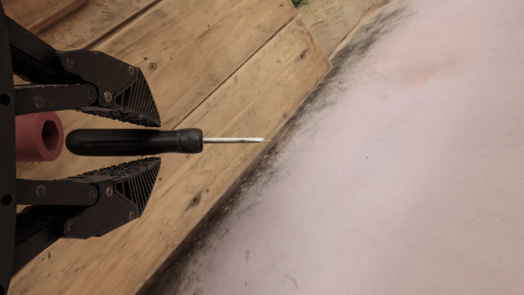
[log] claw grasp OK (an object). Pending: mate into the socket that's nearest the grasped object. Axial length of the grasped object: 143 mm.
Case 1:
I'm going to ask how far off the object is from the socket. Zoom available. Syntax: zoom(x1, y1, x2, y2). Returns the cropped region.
zoom(0, 40, 200, 240)
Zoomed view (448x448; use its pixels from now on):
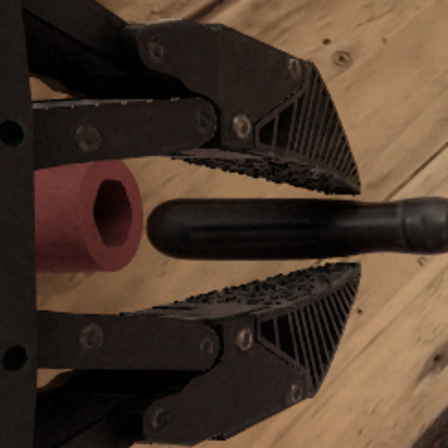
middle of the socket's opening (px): [113, 213]
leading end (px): [149, 228]
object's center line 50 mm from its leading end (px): [326, 227]
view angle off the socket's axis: 63.6°
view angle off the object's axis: 66.6°
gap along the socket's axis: 13.5 mm
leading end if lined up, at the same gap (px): [162, 212]
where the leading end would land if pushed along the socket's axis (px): [98, 229]

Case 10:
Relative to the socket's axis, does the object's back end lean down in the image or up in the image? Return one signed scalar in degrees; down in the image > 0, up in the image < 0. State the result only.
0.6

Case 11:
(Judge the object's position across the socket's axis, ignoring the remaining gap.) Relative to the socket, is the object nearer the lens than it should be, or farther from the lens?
Nearer

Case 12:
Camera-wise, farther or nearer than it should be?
Nearer
